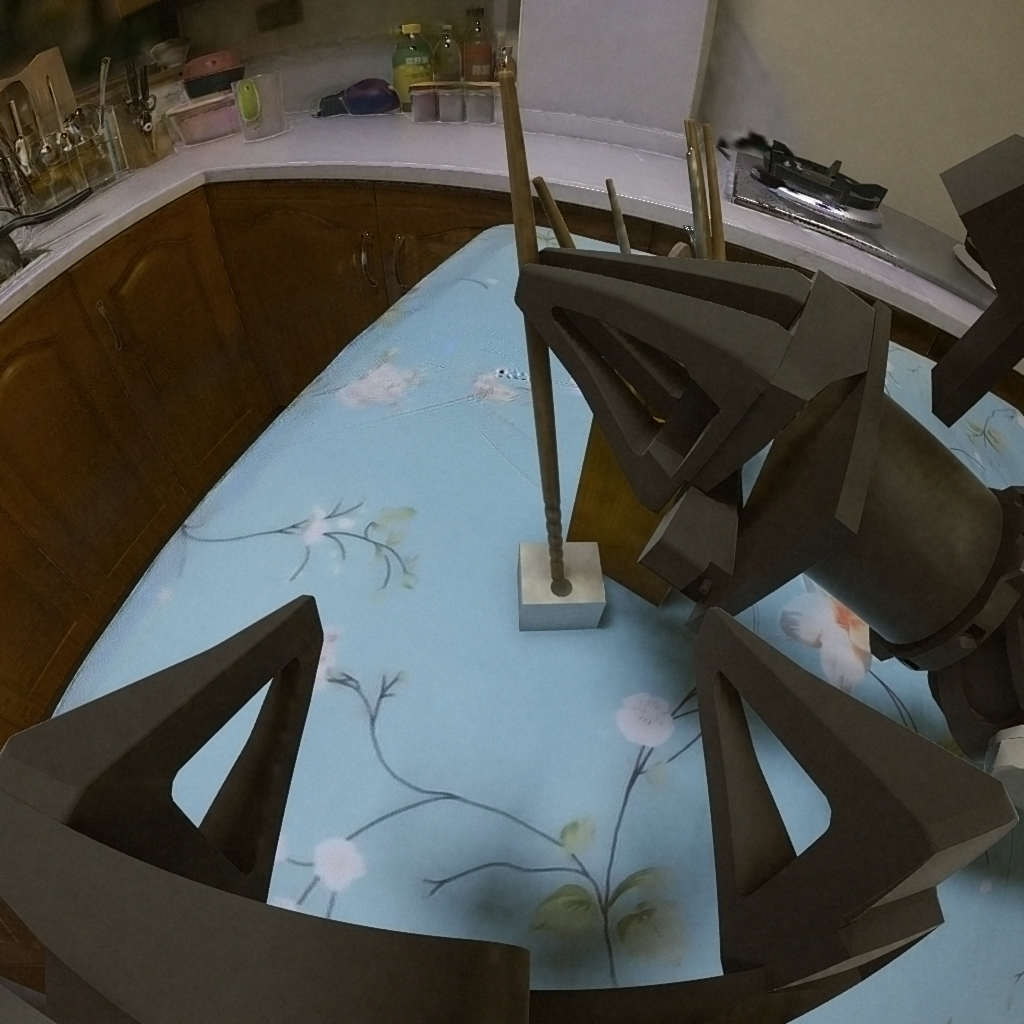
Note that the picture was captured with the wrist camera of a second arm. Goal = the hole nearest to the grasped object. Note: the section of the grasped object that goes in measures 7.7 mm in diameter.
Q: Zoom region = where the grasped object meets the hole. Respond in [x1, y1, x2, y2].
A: [510, 530, 610, 630]
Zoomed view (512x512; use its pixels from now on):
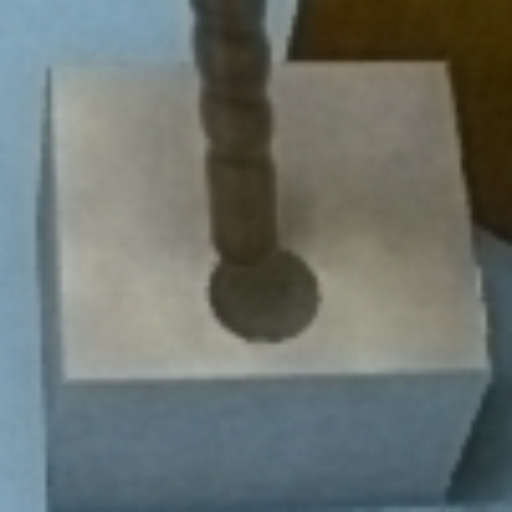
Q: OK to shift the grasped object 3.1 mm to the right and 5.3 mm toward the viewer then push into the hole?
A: Not yet. Tilt the grasped object's top 8.1° to the right, pivoting on its leading end. Then make that move, and push it straight in.
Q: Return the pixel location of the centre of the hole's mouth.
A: [264, 293]
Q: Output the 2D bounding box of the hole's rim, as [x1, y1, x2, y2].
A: [206, 244, 320, 344]
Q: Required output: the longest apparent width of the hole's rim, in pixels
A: 114
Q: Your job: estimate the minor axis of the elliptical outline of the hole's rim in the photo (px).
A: 99
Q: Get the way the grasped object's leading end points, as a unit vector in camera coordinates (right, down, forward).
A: [0.11, 0.61, 0.78]
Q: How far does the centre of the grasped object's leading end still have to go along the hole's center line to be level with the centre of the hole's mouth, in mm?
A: 1.5 mm
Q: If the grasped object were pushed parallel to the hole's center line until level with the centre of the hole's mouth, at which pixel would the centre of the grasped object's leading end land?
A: [245, 246]
